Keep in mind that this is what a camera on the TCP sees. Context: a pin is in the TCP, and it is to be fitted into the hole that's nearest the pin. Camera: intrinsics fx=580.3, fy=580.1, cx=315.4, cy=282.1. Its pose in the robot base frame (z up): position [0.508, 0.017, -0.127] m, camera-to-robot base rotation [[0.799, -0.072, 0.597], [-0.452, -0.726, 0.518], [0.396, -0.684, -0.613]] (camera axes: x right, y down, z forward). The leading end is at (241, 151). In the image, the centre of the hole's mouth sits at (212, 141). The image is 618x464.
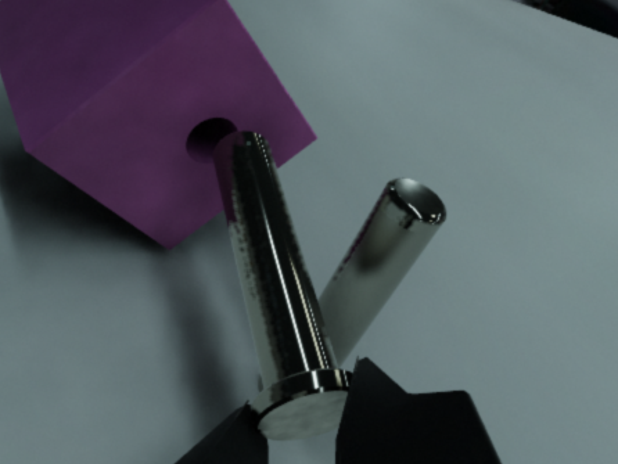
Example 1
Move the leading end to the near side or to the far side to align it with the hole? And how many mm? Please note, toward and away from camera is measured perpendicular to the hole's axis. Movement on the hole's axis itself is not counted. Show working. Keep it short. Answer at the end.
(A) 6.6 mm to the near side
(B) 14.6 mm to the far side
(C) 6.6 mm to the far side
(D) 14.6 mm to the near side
Leading end at (241, 151), hole at (212, 141)
Gap along the axis ≈ 14.0 mm
Pushed straight in, it lands at (215, 111)
Its miss has a component of 23.9 px to the near side
Scale that way ≈ 3.61 px/mm
Offset = 23.9 / 3.61 = 6.6 mm
Answer: C

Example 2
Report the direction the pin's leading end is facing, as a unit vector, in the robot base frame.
[0.19, 0.98, 0.10]

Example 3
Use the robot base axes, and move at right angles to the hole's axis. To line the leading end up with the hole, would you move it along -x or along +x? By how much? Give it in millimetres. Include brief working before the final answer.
Move right ≈ -4.1 mm, along [0.72, 0.00, 0.69]
Move to the far side ≈ 6.6 mm, along [0.69, 0.00, -0.72]
x: -4.1 × 0.72 + 6.6 × 0.69 = 1.6 mm
Answer: 1.6 mm +x

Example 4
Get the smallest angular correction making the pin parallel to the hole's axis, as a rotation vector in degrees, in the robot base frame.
[-6, 0, 11]

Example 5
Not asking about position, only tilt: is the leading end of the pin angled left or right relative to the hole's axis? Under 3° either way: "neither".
right

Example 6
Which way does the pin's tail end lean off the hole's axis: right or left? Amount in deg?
12° left

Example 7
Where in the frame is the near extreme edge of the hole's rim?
(200, 122)

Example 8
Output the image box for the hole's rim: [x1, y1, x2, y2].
[186, 117, 238, 163]

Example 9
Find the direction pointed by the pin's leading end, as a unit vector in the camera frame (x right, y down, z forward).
[-0.25, -0.79, 0.56]

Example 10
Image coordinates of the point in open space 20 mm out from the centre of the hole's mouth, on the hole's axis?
(247, 199)

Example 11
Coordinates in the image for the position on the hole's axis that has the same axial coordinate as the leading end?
(236, 180)

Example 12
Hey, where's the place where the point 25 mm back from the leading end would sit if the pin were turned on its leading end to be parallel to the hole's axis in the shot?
(294, 235)
